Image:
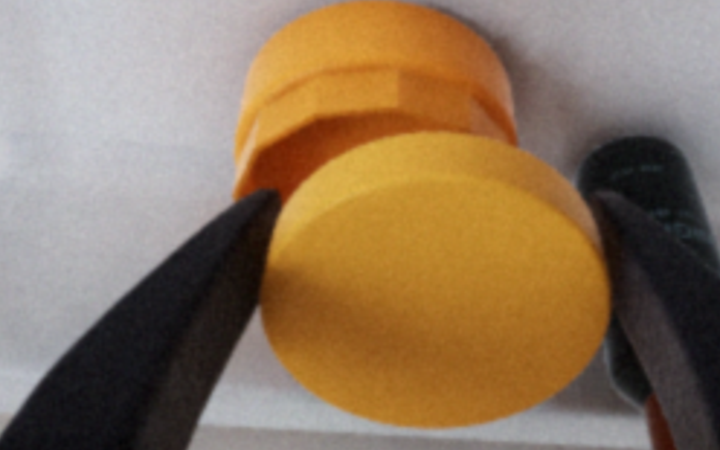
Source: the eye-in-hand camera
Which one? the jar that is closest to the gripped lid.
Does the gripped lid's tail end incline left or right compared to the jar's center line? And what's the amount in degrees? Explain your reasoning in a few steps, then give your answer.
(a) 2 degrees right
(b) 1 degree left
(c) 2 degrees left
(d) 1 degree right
Leading end at (436, 266)
10 mm back along its center line: (436, 298)
If it were straight, that would be at (437, 304)
The difference has a component of 1.2 px left
At about 4.63 px/mm, that's 1.2 / 4.63 = 0.3 mm
Its tail end leans asin(0.3 / 10) = 2° that way, so its leading end points right
=> c
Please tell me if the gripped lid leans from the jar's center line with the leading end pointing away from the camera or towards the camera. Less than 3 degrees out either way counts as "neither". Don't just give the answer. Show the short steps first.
If it were straight, the gripped lid would be seen about 54° from end-on
It's seen about 42° from end-on
Its tail end leans 54 - 42 = 12° towards the camera, so its leading end points away from the camera
=> away
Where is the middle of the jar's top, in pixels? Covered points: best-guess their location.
(376, 209)
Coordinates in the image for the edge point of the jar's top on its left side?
(234, 210)
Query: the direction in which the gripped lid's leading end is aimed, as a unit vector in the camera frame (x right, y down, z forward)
[-0.03, -0.56, 0.83]
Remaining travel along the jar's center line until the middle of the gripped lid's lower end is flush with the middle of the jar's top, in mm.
17.1 mm
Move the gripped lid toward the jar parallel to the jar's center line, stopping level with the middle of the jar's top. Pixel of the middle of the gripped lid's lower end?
(434, 208)
